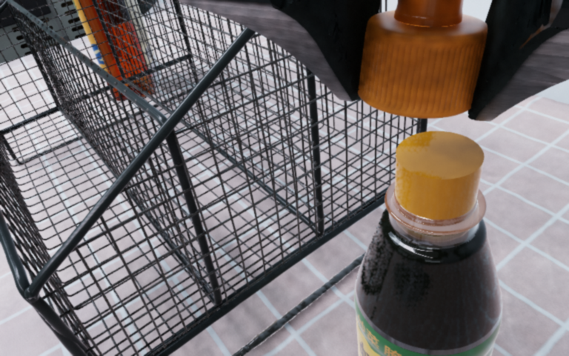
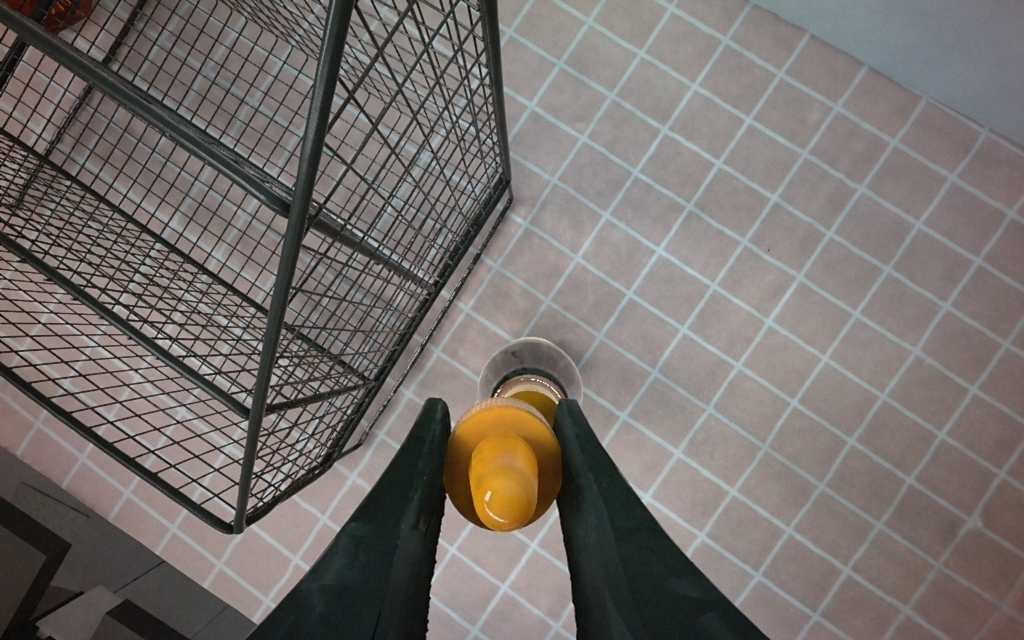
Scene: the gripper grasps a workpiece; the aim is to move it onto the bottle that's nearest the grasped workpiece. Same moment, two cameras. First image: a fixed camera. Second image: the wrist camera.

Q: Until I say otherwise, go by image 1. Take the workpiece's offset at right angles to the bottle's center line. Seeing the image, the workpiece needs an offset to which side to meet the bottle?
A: The right

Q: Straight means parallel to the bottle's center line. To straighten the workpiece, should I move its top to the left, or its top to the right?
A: Top to the left

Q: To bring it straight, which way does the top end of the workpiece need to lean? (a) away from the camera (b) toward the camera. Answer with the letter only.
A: b

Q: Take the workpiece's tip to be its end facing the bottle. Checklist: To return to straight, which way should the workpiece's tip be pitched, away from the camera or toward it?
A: The tip should be pitched 6.5° away from the camera.

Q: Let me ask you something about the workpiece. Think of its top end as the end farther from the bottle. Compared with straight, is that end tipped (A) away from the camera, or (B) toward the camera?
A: A
